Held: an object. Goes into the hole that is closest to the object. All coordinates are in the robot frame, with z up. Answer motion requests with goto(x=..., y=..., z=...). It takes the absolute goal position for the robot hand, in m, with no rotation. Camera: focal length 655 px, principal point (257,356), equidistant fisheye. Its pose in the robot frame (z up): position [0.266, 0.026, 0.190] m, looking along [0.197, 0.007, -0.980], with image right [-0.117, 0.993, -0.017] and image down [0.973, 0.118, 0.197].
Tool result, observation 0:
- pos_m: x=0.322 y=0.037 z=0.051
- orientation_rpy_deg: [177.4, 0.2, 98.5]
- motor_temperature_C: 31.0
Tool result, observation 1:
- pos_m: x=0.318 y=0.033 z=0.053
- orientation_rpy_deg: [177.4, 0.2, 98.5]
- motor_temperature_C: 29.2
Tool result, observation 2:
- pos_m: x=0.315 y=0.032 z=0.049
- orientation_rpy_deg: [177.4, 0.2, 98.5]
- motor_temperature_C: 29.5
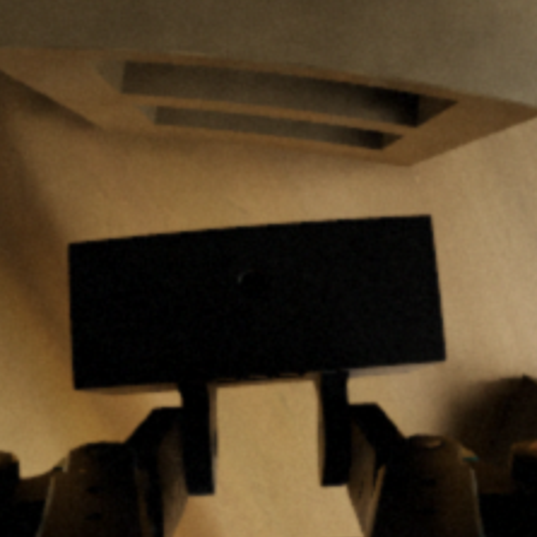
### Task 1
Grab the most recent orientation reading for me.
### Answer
[177.4, 0.2, 98.5]
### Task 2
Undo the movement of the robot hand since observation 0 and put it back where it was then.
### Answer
goto(x=0.322, y=0.037, z=0.051)
